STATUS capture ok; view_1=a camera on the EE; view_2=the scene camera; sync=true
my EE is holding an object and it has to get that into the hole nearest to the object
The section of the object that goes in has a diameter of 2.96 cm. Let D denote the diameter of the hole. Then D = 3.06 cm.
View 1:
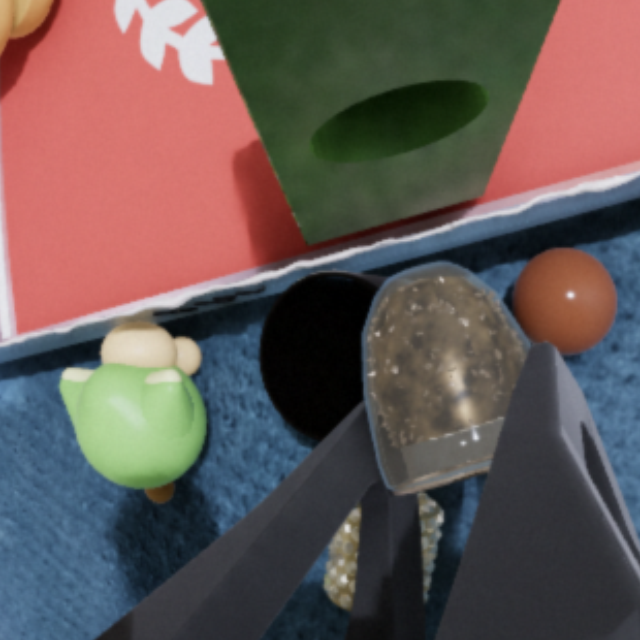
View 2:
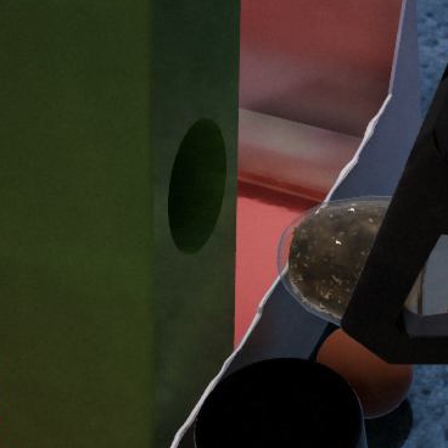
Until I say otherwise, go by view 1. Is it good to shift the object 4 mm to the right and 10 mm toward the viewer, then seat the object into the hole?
Yes. It's already straight, so go ahead.
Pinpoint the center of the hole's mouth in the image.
[400, 124]
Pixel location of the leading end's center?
[417, 272]
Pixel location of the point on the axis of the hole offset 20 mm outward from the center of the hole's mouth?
[435, 238]
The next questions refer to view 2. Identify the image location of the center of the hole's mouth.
[198, 186]
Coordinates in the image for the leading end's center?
[286, 252]
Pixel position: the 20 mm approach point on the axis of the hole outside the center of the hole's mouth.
[282, 199]
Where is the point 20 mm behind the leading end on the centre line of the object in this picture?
[374, 265]
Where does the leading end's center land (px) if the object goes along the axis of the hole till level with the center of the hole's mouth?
[191, 236]
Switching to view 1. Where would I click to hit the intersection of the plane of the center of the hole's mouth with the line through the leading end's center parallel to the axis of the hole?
[380, 150]
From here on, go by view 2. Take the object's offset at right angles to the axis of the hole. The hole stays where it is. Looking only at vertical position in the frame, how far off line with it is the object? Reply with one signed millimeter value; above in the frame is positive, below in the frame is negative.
-11 mm
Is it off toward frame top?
No
